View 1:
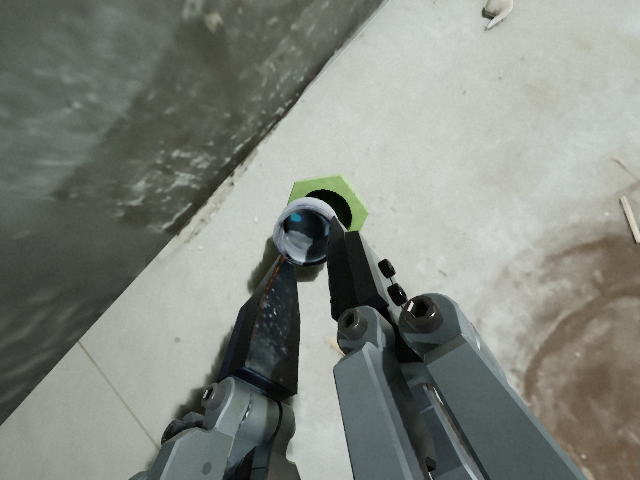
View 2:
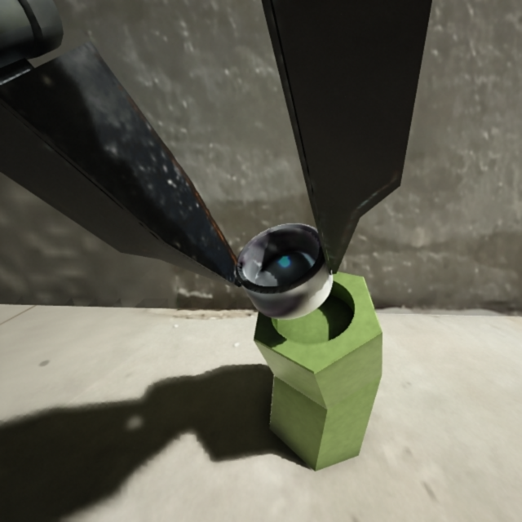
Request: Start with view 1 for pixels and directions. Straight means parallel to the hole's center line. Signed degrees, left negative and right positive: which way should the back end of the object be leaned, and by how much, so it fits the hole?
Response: -4°

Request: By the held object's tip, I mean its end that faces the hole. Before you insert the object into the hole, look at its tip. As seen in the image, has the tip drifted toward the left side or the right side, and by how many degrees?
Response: The left side, 4 degrees

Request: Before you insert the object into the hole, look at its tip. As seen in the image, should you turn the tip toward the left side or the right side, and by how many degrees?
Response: The right side, 4 degrees

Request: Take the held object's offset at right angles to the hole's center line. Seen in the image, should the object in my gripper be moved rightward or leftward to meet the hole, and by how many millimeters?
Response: Rightward, 5.6 mm

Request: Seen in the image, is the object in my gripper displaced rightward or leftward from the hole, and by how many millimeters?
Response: Leftward, 5.6 mm

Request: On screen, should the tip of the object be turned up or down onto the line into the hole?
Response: down

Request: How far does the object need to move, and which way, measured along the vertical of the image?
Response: 1.4 mm toward the top

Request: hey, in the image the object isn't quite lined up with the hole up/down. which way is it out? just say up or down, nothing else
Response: down

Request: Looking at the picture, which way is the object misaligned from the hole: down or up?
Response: Down
